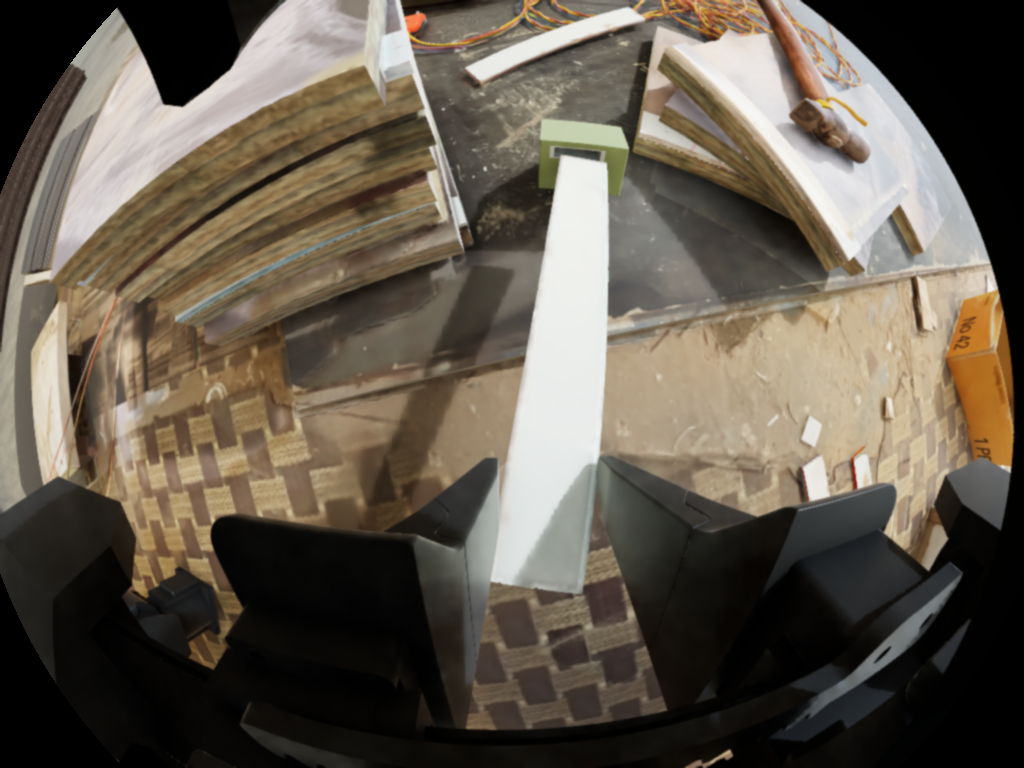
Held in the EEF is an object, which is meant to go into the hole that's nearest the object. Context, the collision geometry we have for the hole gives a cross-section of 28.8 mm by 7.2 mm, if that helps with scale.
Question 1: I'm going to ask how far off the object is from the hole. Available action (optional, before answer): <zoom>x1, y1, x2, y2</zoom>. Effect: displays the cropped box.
<zoom>500, 120, 650, 270</zoom>
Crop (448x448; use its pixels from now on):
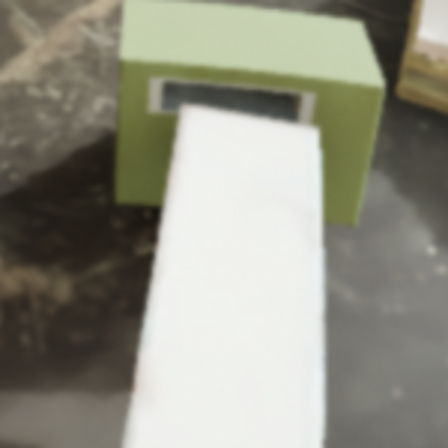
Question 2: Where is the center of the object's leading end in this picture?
(248, 126)
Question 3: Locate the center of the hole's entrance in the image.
(231, 101)
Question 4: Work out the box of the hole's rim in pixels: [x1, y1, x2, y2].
[160, 80, 302, 123]
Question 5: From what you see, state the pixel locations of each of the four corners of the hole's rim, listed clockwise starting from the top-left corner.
(163, 80), (302, 94), (298, 123), (160, 110)
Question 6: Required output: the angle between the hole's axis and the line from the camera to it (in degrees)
26
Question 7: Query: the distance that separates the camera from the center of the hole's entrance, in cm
24.8 cm
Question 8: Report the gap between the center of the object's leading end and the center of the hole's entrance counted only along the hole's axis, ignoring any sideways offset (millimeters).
11.7
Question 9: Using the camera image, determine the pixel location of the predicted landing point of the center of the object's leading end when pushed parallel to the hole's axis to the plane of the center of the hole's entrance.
(245, 102)
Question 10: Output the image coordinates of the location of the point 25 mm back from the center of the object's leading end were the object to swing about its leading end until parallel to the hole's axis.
(255, 187)
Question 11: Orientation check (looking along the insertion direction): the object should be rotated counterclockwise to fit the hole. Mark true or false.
True
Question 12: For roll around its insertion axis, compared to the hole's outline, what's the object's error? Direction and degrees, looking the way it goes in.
Clockwise 3°
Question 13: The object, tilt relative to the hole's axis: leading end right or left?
right
